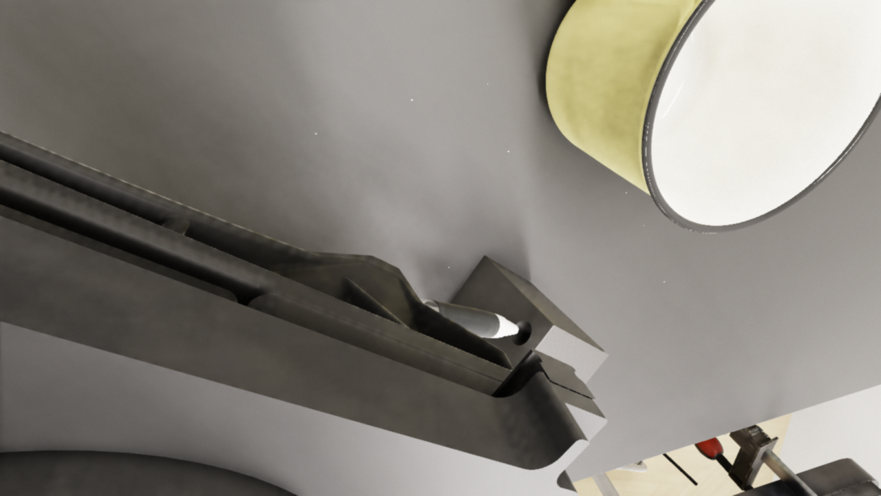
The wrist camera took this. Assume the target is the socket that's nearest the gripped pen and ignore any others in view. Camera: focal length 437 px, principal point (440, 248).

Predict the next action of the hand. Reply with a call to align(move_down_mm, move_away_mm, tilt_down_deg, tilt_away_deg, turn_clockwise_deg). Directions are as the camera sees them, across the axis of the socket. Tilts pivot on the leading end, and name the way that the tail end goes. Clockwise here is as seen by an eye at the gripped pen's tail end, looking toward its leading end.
align(0.0, 2.7, -10, 14, 0)

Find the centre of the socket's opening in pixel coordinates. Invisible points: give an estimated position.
(521, 332)

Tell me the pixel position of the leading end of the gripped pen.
(515, 329)

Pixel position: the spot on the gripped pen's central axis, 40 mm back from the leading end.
(455, 318)

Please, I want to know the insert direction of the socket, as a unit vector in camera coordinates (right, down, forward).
[0.76, 0.43, 0.48]

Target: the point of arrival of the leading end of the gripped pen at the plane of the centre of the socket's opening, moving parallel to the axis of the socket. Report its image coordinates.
(525, 334)
